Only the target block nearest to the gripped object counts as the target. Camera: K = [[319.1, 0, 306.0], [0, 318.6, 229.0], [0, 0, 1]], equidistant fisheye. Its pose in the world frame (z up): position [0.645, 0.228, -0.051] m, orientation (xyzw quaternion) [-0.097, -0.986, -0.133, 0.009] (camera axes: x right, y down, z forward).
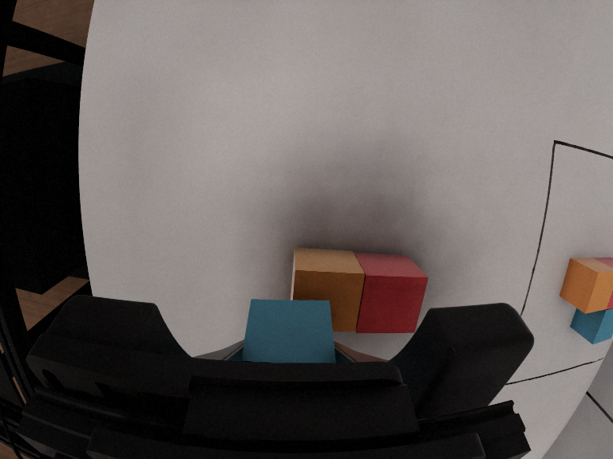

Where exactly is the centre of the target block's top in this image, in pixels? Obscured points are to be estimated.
[326, 303]
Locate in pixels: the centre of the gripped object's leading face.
[290, 326]
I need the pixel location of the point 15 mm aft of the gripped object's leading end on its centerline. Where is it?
[289, 347]
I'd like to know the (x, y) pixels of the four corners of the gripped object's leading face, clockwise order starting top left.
[250, 298], [329, 300], [323, 349], [256, 348]
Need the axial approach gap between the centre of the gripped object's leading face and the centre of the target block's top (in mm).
15.3
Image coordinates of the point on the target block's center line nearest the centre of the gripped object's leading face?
[329, 316]
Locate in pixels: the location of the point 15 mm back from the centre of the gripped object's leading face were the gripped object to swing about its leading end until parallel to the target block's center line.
[290, 342]
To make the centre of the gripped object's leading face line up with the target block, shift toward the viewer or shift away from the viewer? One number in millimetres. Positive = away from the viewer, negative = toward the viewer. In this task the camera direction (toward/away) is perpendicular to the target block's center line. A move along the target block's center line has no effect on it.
-3.9
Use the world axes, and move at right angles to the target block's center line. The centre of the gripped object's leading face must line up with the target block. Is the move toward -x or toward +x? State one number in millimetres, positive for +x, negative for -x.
-22.1
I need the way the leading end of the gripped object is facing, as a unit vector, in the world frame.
[-0.07, -0.24, -0.97]
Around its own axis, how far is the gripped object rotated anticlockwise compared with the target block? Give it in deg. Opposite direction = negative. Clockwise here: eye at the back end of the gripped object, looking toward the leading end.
3.6
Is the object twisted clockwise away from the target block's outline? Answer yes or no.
No
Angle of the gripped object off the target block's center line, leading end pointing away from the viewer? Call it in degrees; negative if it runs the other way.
-14.1
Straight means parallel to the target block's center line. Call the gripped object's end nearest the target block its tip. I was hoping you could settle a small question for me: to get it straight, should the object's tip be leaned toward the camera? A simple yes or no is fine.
No
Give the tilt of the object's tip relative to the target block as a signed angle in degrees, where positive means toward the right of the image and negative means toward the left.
+2.5°
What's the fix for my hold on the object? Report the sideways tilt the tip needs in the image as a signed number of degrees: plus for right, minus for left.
-2.5°
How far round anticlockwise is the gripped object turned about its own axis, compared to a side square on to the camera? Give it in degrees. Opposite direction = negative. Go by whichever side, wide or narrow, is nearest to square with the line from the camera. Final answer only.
0.9
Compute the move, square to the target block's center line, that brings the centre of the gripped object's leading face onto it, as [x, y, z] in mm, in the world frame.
[-22.1, -1.7, 0.0]
